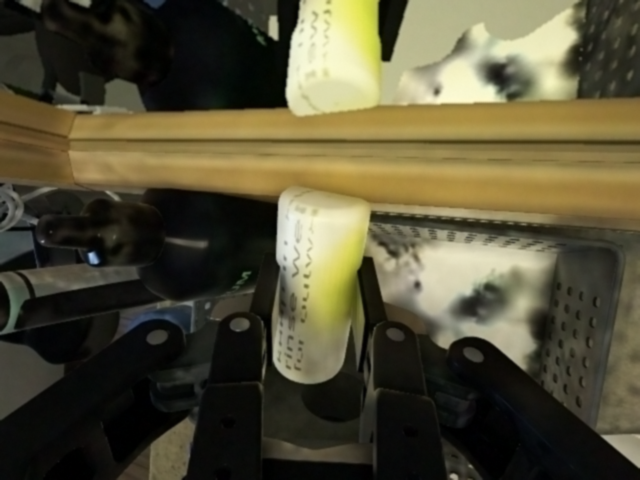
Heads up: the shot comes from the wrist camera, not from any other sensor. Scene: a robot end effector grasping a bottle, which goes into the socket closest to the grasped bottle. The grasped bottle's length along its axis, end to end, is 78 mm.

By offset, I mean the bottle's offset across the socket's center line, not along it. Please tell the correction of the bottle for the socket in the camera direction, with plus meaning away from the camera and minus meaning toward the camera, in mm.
+3.5 mm
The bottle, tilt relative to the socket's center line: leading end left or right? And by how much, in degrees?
left, 1 deg
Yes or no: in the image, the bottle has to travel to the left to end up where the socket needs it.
No
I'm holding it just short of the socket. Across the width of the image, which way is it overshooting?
To the left.
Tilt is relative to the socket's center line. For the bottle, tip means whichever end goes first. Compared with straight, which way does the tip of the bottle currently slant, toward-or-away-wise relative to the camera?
Away from the camera
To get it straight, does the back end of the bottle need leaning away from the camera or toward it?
Away from the camera
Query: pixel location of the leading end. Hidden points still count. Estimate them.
[307, 359]
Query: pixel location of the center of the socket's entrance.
[335, 394]
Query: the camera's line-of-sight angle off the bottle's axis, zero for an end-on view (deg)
42 deg
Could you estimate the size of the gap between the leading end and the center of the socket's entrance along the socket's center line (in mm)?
21.7 mm
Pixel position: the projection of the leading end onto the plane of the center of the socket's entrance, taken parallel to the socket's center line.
[304, 396]
